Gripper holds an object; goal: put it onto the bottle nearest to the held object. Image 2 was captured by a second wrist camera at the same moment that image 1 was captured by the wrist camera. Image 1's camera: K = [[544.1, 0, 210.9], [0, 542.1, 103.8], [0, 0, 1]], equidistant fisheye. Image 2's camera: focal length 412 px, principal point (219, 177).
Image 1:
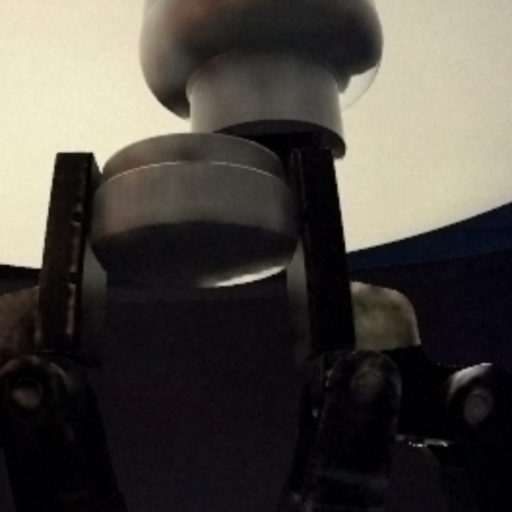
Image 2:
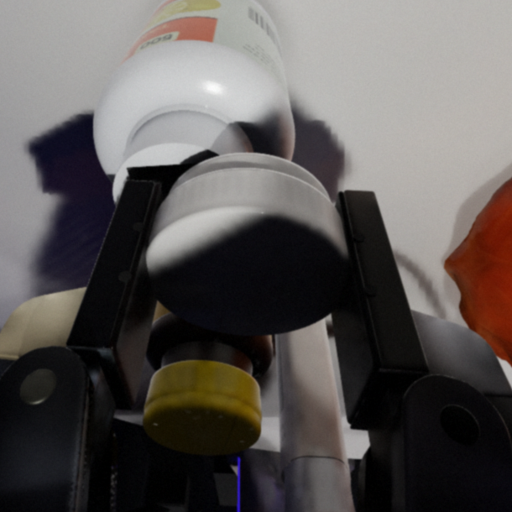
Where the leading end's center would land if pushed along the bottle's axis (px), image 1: (193, 158)
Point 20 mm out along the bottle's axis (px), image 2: (167, 269)
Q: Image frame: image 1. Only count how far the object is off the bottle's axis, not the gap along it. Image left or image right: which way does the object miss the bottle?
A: Image left
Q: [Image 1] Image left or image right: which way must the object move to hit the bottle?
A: Image right
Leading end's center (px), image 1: (193, 180)
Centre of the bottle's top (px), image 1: (268, 157)
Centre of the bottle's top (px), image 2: (181, 201)
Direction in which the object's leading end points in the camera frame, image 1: [-0.03, -0.82, 0.57]
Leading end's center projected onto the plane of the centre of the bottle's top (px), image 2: (247, 204)
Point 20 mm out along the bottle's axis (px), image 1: (273, 252)
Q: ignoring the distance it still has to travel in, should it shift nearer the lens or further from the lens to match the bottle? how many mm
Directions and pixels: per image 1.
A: further from the lens, 0.8 mm
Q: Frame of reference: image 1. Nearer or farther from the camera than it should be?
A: nearer
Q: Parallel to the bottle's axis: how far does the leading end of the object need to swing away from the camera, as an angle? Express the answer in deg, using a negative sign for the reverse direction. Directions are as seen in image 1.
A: -3.3
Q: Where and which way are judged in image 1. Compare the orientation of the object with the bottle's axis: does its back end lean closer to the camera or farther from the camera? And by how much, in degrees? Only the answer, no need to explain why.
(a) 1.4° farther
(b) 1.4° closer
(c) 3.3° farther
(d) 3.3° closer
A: d
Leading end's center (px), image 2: (247, 218)
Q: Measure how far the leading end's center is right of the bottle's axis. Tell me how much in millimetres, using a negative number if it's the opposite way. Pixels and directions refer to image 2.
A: 15.2
